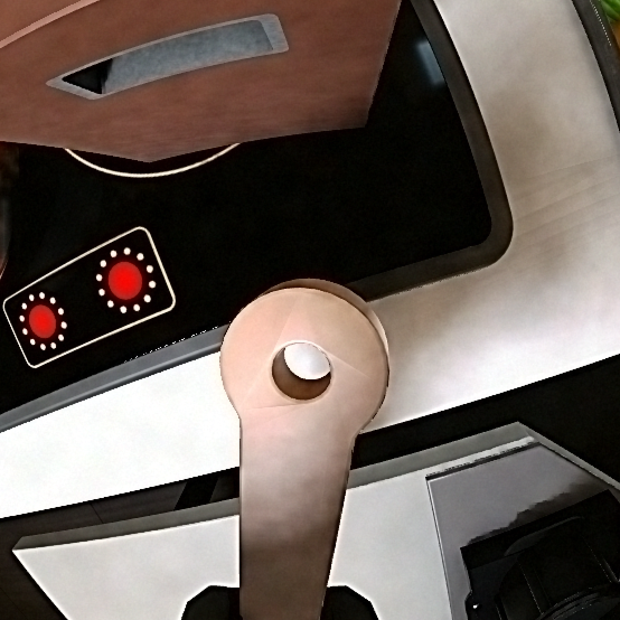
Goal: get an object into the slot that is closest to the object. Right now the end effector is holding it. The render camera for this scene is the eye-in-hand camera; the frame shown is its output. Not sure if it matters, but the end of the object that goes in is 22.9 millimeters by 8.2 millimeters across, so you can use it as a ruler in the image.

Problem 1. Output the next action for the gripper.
Tilt the object's rear end 11 degrees to the right, pivoting on its leading end. Turn it 5 degrees clockwise, as seen from its rear end. Move the object 14.7 mm to the left. Then guide it straight in.
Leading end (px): (312, 282)
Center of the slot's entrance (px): (167, 58)
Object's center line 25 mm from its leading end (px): (298, 448)
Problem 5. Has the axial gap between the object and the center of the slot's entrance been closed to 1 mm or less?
No
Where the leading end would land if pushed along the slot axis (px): (281, 41)
